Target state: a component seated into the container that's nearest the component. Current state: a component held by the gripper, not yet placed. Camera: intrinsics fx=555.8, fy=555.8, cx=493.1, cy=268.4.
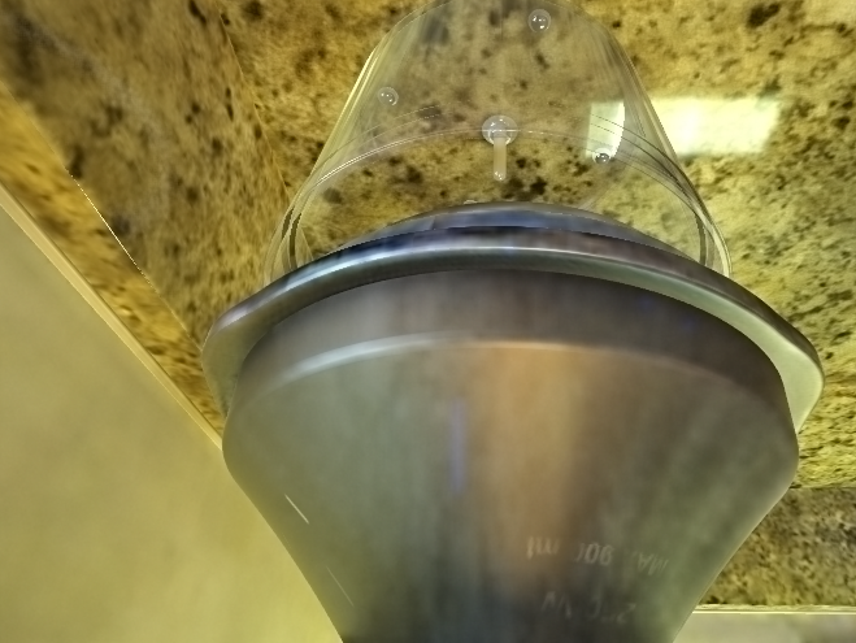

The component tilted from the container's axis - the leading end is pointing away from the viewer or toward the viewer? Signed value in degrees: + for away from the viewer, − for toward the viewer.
0
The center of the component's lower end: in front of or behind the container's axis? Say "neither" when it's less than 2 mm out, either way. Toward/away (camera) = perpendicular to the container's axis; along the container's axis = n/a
In front
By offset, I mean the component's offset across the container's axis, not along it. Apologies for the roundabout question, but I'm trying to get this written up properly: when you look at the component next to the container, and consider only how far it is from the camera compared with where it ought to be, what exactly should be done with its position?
Move it farther from the camera
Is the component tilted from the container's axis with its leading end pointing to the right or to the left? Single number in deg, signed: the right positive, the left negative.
1
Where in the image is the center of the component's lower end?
[508, 340]
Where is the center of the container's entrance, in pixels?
[496, 320]
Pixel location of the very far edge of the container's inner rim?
[498, 420]
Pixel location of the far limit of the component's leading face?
[507, 426]
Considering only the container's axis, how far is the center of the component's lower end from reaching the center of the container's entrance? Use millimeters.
12 mm
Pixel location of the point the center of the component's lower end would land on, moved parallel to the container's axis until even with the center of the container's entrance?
[508, 307]
